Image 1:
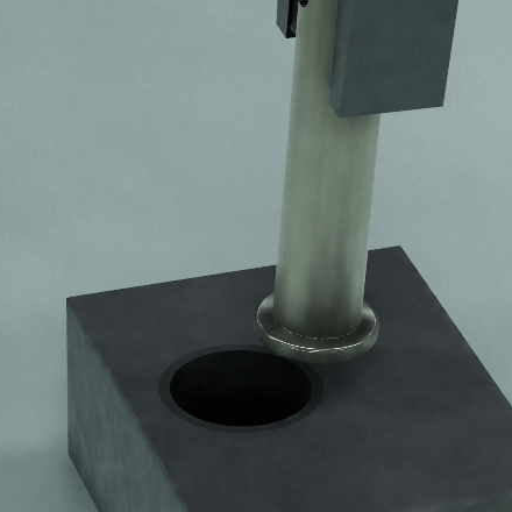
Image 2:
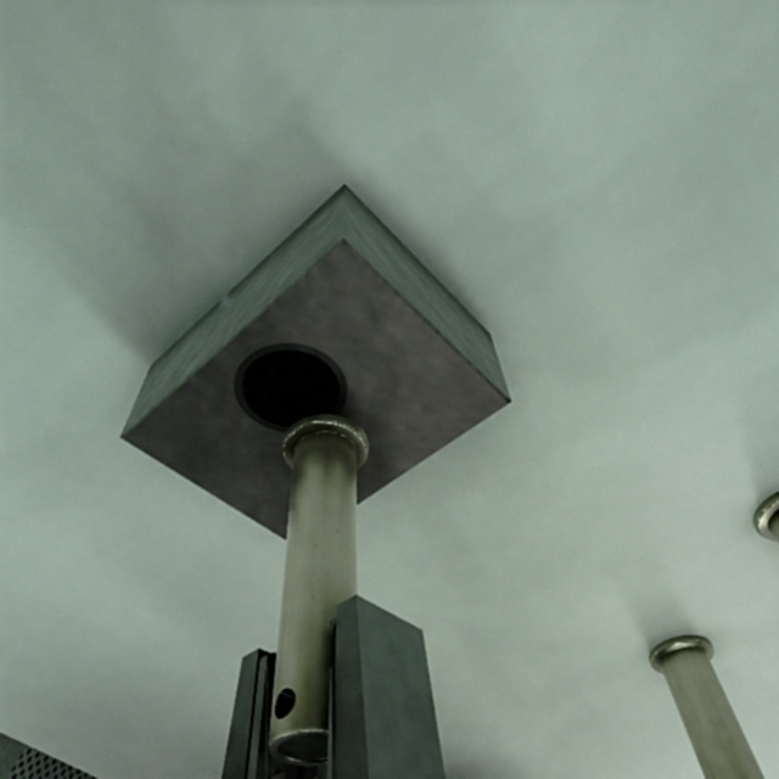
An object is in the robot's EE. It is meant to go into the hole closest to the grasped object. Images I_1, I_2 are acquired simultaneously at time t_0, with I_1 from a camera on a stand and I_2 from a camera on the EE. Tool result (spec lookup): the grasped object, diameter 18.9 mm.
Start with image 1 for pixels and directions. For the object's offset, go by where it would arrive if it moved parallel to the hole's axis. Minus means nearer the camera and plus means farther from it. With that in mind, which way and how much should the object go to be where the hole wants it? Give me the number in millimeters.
-3.4 mm
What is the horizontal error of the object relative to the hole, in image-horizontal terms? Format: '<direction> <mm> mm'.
right 11.1 mm
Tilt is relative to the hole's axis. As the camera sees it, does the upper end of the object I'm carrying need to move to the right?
No
